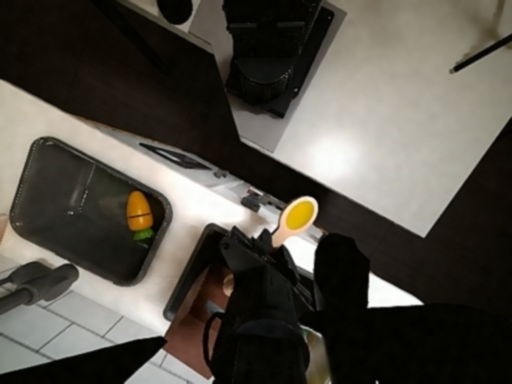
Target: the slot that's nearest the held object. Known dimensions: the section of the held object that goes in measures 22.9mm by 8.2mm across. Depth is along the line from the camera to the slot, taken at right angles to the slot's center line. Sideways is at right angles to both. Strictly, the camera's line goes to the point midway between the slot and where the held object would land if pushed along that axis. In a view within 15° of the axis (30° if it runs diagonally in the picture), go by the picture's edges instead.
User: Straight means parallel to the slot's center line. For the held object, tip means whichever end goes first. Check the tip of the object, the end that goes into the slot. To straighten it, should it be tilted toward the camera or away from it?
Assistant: Away from it

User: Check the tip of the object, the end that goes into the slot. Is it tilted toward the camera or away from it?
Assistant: Toward the camera

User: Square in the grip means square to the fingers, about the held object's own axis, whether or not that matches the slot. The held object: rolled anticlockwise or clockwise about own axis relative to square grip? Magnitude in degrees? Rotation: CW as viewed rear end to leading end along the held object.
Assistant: Anticlockwise, 5°

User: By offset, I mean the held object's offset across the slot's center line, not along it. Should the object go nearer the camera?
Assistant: Yes

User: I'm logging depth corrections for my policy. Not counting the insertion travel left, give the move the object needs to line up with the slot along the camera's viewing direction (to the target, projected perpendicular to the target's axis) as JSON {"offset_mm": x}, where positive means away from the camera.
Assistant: {"offset_mm": -8.9}
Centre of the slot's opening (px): (216, 311)
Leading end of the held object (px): (226, 292)
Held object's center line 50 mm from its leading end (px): (254, 261)
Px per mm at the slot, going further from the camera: 0.7
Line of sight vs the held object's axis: 58°
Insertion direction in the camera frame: [-0.65, 0.75, 0.11]
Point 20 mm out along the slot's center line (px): (227, 299)
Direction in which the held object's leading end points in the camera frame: [-0.67, 0.74, 0.02]
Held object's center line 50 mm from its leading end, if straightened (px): (253, 262)
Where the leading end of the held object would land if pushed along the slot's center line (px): (217, 302)
